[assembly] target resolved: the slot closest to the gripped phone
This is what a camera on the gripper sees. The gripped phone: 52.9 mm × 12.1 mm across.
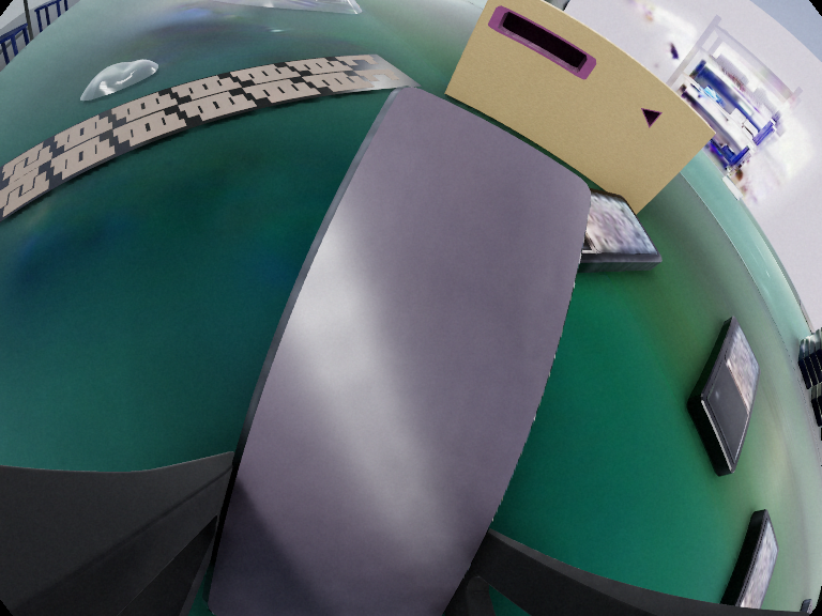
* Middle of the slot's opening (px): (543, 41)
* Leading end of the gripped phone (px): (497, 139)
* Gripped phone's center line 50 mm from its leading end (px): (426, 343)
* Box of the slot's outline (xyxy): [498, 12, 587, 72]
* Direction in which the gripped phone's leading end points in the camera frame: [0.35, -0.93, 0.15]
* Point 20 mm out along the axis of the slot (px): (541, 45)
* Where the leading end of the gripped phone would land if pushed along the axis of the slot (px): (539, 51)
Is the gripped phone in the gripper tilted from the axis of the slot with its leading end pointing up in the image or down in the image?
Up
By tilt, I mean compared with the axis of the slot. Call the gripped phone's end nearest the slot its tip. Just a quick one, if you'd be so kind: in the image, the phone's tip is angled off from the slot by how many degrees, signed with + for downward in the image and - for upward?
-25°
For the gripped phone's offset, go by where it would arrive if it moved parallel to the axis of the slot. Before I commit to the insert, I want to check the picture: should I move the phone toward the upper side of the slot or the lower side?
Move it toward the upper side in the picture.
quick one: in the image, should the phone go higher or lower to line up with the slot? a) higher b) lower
a
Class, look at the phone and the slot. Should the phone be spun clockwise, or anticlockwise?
anticlockwise
